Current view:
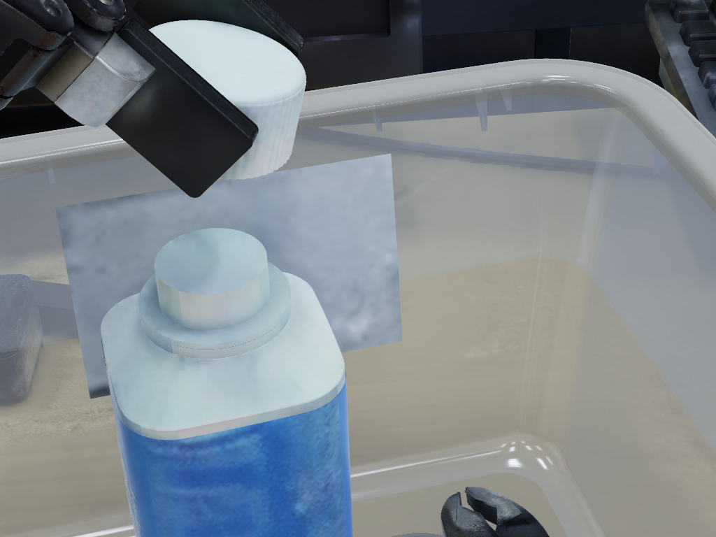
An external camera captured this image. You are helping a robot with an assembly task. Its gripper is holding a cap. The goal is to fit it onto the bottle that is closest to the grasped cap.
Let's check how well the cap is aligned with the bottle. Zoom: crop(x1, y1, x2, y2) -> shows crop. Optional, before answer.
crop(80, 0, 400, 320)
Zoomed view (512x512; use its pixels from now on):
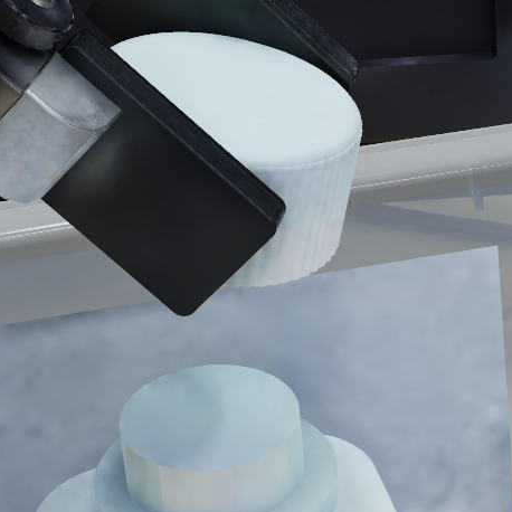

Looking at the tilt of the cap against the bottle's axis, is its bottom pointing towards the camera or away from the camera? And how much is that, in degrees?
0.2° towards

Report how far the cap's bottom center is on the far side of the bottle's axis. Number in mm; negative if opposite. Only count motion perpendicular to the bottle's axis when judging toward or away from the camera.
4

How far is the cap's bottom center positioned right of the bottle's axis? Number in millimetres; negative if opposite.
3

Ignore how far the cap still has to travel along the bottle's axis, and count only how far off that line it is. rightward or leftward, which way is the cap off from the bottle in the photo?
rightward

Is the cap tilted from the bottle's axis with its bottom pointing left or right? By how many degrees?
14.6° left

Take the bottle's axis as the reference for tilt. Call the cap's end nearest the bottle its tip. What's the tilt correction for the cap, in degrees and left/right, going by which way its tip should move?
14.6° right

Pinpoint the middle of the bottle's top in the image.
[209, 415]

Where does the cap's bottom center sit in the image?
[204, 215]

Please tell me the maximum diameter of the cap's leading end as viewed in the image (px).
276

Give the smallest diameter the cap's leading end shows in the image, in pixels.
134

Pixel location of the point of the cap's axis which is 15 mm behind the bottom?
[221, 126]

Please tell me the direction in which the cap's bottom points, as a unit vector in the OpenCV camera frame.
[-0.22, 0.81, 0.55]

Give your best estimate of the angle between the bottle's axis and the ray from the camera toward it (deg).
54.4

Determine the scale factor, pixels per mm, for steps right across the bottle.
6.5

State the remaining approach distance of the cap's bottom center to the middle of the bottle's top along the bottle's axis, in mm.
34 mm

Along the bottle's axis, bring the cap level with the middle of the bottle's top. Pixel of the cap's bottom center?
[224, 399]

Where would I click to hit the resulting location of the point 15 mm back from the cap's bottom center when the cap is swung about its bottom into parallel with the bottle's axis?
[194, 125]

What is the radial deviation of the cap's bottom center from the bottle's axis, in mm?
5
